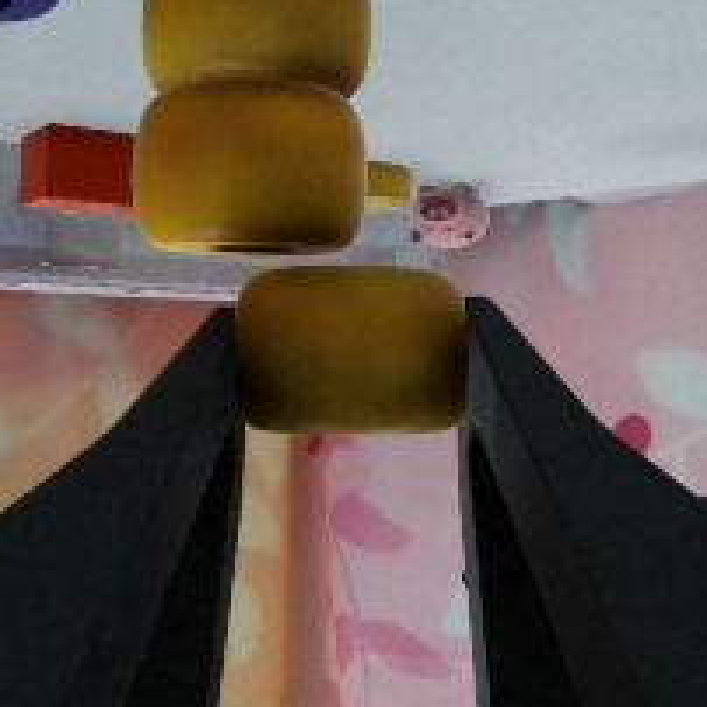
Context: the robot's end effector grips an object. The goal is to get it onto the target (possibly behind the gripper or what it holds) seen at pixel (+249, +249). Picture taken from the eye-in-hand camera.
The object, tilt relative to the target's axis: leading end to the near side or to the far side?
Far side
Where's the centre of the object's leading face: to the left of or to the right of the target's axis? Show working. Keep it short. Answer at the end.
Leading end at [352, 276], target at [249, 249]
Gap along the axis ≈ 3.2 mm
Pushed straight on, it lands at [352, 249]
Its miss has a component of 103.1 px right
Scale that way ≈ 8.3 px/mm
Offset = 103.1 / 8.3 = 12.4 mm
Answer: Right
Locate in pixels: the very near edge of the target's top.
[242, 240]
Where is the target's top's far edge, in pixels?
[254, 257]
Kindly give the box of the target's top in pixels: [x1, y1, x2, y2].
[145, 240, 352, 257]
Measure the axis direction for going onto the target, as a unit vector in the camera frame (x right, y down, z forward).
[0.00, -0.98, 0.19]
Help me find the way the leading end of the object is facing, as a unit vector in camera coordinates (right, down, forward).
[0.01, -0.97, 0.25]
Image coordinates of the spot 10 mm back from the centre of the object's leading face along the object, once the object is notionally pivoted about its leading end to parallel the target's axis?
[352, 359]
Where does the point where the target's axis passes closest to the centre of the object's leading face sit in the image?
[249, 276]
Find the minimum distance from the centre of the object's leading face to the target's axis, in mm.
12.4 mm
